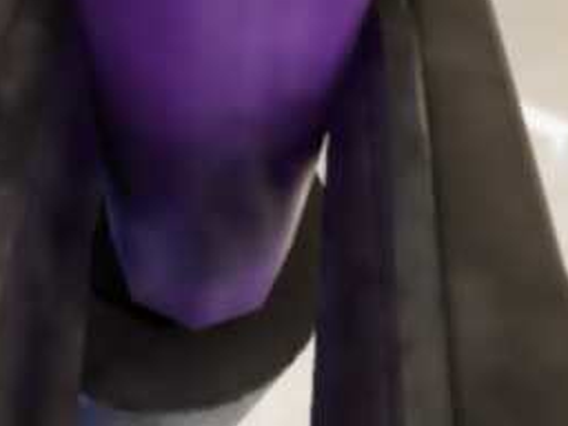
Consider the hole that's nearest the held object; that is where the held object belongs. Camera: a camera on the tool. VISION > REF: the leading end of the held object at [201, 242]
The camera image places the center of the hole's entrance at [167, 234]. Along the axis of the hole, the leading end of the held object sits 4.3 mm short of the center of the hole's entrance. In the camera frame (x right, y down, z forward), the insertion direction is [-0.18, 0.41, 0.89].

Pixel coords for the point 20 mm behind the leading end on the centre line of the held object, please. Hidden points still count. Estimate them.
[206, 159]

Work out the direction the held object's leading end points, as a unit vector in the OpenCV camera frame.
[-0.08, 0.38, 0.92]

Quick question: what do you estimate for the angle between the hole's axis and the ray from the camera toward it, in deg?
20

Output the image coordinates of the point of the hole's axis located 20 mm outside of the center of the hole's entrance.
[194, 145]

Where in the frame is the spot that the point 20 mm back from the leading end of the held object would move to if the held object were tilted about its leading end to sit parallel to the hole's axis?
[237, 150]

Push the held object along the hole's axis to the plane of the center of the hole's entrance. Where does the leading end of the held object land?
[195, 258]

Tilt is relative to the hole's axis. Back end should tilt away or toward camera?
away

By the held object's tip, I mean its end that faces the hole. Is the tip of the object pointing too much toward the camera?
No

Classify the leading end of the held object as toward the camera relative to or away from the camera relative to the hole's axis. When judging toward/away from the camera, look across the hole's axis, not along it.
toward

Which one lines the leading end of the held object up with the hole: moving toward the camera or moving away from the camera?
away

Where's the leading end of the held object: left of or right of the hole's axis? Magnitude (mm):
3.0 mm right

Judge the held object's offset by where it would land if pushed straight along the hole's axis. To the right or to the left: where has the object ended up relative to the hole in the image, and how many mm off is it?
To the right, 3.0 mm

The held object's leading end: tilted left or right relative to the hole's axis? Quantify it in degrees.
5° right
